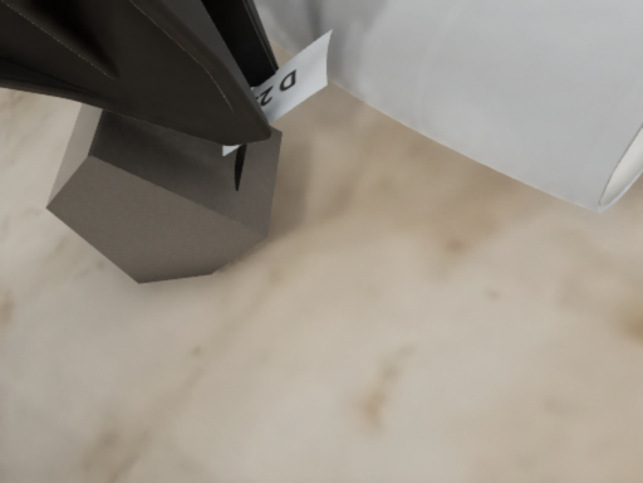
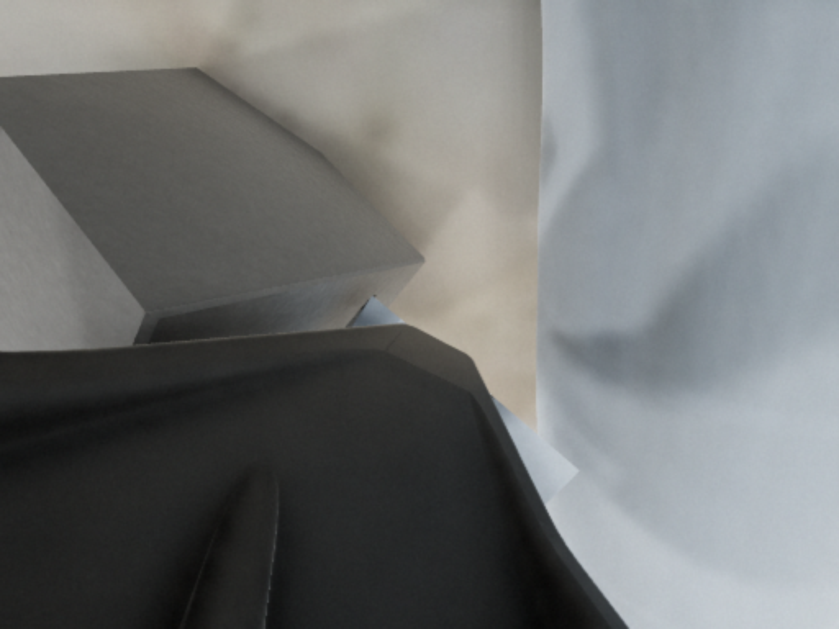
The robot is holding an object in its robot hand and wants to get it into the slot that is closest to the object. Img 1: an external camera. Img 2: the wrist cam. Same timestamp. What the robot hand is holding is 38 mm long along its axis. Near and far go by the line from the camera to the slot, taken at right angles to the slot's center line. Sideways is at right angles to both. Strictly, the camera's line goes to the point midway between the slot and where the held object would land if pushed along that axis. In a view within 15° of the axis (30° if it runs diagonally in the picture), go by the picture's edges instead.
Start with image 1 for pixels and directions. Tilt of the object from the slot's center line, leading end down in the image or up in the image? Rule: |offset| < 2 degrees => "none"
up
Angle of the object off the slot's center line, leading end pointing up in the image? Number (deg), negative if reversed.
5
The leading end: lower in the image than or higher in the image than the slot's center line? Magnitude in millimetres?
higher, 8.3 mm
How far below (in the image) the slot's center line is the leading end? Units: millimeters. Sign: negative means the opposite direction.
-8.3
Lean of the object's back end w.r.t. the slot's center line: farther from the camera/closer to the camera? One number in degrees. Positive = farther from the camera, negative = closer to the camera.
4
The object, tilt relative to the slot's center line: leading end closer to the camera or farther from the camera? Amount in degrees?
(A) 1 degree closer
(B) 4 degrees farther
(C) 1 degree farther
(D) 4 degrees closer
D
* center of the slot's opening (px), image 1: [239, 159]
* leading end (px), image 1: [224, 128]
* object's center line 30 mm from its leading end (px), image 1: [304, 71]
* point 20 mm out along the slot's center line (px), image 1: [284, 121]
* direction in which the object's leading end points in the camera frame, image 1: [-0.70, 0.33, 0.64]
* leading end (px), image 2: [339, 338]
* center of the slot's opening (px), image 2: [342, 334]
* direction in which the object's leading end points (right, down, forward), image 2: [-0.73, -0.67, 0.08]
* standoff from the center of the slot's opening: 2.5 mm
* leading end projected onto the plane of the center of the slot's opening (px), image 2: [329, 326]
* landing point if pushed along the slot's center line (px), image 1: [219, 133]
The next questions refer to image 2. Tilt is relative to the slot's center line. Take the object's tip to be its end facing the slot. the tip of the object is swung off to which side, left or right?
left
